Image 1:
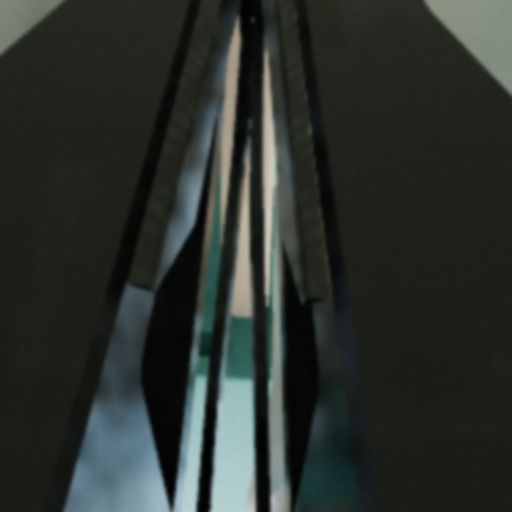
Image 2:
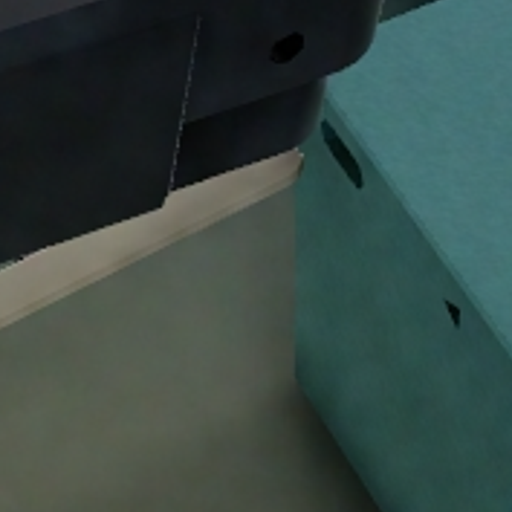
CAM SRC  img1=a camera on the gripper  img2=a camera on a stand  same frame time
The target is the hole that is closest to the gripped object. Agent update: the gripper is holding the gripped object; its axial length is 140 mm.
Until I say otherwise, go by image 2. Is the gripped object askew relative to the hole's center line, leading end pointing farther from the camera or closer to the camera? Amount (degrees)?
1° farther

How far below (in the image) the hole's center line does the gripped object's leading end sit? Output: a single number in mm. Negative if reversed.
-2

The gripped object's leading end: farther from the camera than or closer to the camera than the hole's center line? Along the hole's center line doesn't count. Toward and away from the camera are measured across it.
Farther

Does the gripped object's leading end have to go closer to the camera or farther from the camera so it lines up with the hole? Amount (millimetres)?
6 mm closer
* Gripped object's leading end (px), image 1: [244, 314]
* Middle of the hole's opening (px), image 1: [201, 344]
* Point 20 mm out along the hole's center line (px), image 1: [211, 260]
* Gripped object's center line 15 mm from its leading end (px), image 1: [245, 248]
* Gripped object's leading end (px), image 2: [299, 151]
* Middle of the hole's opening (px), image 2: [341, 154]
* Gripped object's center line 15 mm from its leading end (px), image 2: [167, 217]
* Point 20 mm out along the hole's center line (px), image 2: [153, 230]
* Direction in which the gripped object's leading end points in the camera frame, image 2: [0.88, -0.43, 0.20]
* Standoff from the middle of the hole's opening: 2 mm
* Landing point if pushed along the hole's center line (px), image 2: [315, 145]
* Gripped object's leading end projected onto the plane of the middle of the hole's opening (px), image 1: [243, 321]

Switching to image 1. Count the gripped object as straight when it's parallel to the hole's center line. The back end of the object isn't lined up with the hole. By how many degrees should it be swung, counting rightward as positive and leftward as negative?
+4°
